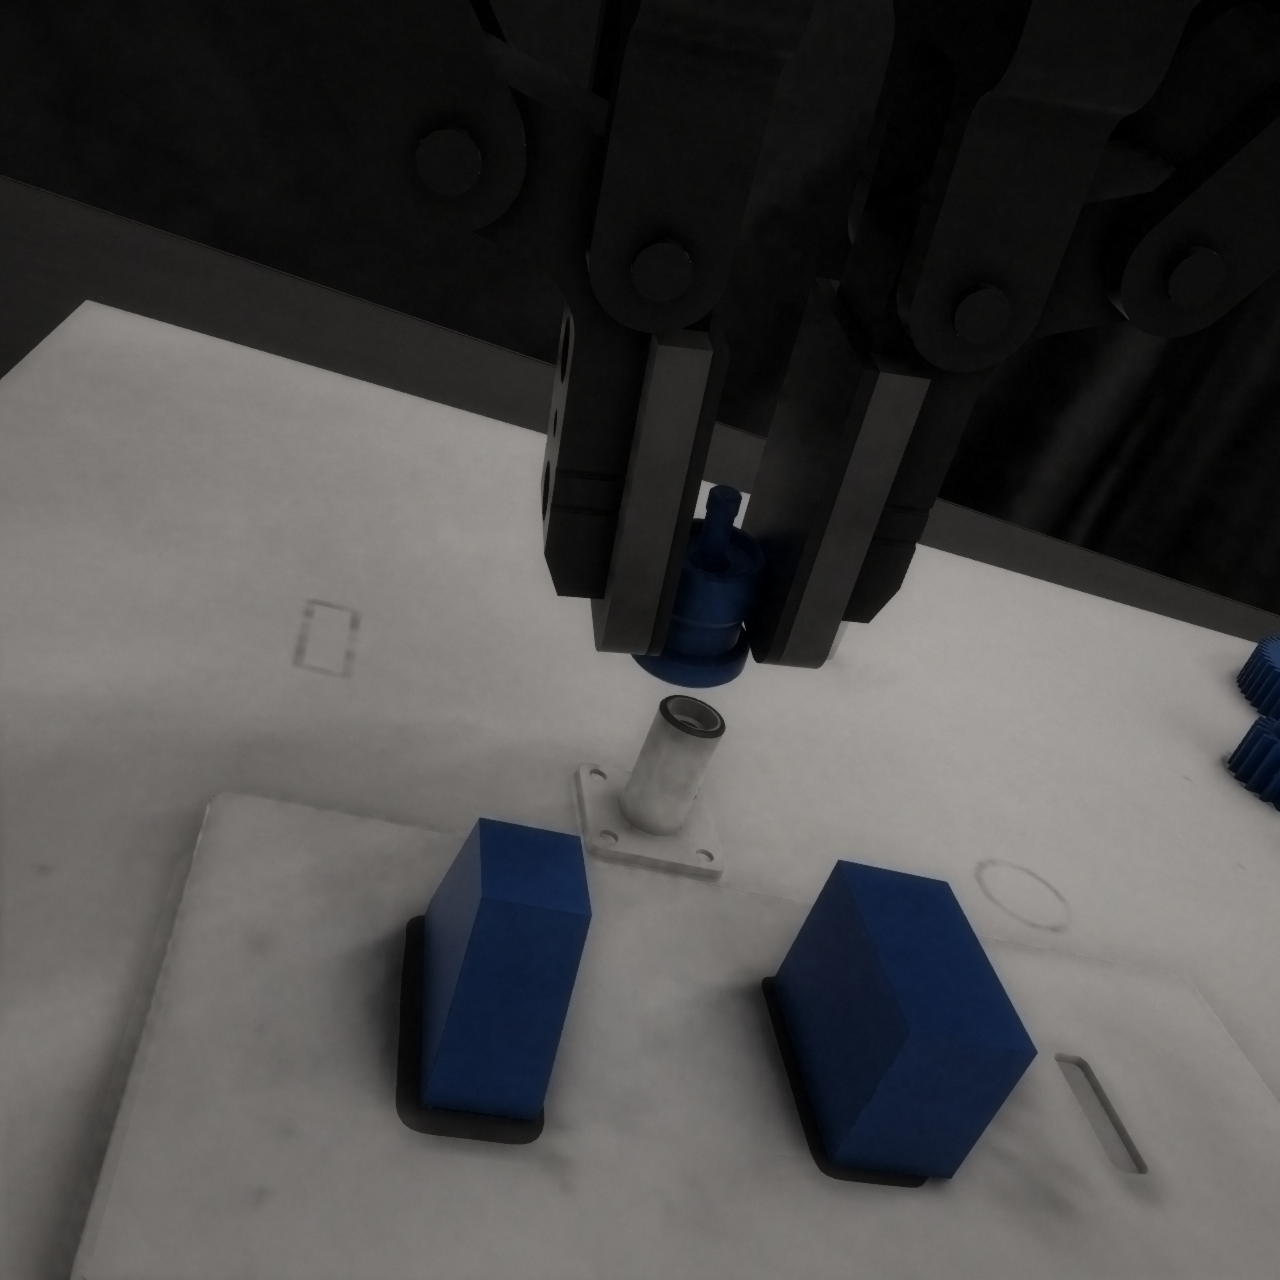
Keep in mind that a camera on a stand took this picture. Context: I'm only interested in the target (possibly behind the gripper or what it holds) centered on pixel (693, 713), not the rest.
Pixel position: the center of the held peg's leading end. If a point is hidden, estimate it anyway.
(685, 653)

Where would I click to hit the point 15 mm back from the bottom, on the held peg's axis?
(712, 547)

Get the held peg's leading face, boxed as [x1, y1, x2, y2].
[626, 617, 744, 691]

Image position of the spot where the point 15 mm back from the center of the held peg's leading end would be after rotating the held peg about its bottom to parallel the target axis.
(731, 542)

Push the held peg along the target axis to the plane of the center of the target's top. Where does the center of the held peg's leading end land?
(668, 694)

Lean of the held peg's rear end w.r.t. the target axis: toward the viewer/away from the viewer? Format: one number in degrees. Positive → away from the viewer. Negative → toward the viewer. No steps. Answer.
-10.7

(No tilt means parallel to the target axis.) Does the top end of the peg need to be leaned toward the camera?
No

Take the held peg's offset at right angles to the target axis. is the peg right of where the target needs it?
no

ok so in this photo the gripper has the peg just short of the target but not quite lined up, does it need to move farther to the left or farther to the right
farther to the right

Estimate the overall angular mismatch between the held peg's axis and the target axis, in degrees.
12.7°
